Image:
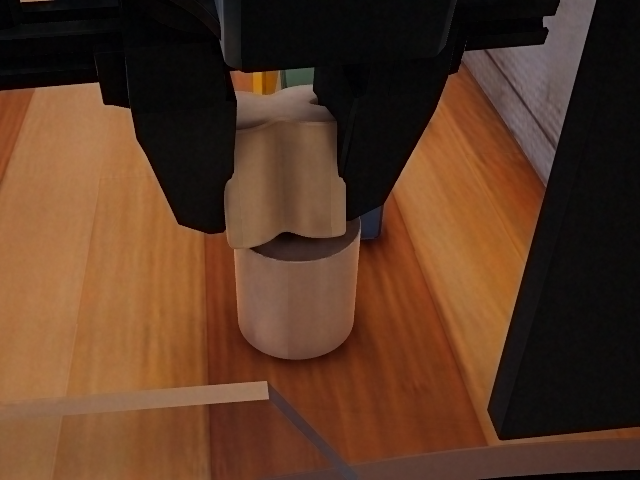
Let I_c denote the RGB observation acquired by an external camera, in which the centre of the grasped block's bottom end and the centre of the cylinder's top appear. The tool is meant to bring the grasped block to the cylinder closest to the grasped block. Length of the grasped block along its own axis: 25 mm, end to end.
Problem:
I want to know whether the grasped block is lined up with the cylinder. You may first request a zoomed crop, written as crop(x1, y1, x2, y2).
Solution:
crop(150, 10, 460, 320)
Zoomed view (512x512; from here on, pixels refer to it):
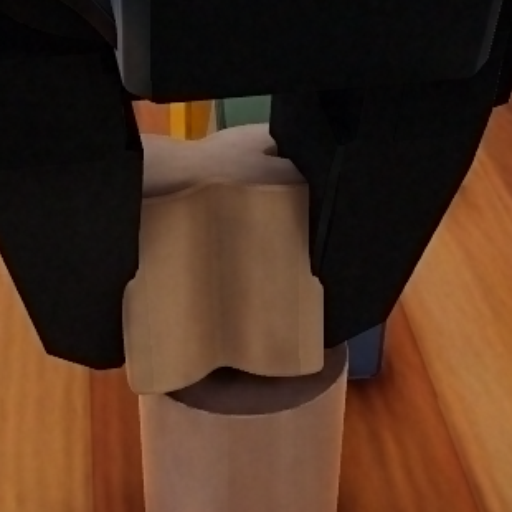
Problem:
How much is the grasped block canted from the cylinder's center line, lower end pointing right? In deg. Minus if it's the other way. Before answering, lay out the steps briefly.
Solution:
Lower end at (213, 342)
20 mm back along its center line: (207, 197)
If it were straight, that would be at (213, 209)
The difference has a component of 6.8 px left
At about 8.21 px/mm, that's 6.8 / 8.21 = 0.8 mm
Its tail end leans asin(0.8 / 20) = 2° that way, so its lower end points right
=> +2
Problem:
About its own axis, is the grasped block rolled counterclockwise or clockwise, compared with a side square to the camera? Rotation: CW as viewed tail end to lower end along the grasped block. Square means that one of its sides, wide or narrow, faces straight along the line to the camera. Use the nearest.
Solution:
Counterclockwise
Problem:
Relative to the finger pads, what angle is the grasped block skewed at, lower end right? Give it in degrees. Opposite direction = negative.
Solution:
0
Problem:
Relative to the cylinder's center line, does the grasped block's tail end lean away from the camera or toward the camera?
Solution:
Away
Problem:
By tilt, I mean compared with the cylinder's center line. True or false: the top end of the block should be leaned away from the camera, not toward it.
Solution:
False
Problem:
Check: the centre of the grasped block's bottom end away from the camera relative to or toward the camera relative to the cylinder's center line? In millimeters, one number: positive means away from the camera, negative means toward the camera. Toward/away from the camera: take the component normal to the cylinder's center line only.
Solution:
-4.2
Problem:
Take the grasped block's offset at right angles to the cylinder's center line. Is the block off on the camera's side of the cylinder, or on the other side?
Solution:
the camera's side
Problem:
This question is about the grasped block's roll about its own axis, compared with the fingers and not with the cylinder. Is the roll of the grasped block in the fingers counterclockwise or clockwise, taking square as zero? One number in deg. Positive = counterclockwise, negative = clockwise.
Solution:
-1
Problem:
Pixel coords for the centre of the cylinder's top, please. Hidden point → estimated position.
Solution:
(242, 347)
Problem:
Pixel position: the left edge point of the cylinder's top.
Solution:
(135, 346)
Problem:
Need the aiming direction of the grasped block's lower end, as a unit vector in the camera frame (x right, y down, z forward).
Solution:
[0.02, 0.88, 0.48]
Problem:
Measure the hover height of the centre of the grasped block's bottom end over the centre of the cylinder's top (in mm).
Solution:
3.8 mm
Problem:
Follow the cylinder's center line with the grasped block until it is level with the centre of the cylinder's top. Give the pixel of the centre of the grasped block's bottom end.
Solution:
(214, 365)
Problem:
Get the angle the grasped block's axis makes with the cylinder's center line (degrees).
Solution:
10 degrees
